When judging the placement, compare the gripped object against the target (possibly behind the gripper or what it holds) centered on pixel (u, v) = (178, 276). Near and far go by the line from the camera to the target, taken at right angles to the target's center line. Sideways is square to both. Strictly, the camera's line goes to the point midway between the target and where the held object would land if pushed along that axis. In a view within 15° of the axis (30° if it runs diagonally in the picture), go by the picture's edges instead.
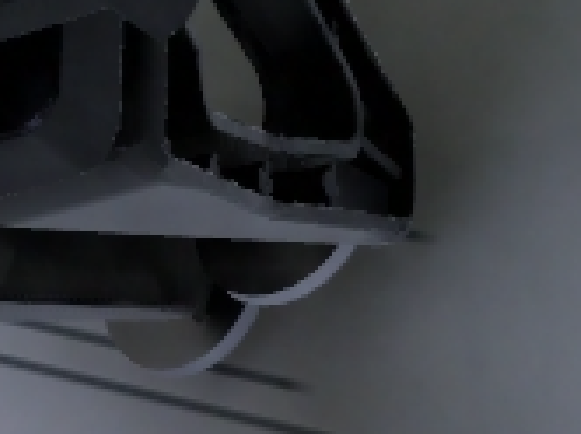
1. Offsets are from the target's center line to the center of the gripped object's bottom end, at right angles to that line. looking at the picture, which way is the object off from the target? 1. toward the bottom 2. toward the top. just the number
2
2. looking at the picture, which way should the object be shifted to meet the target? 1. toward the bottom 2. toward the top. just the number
1
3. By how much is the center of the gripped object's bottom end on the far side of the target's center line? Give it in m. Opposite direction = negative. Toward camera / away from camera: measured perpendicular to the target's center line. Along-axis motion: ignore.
-0.0112
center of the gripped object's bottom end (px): [293, 217]
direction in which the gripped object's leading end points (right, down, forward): [0.57, 0.39, 0.72]
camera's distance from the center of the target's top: 53.0 cm
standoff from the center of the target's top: 0.0009 m
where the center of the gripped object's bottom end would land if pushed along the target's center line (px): [299, 220]
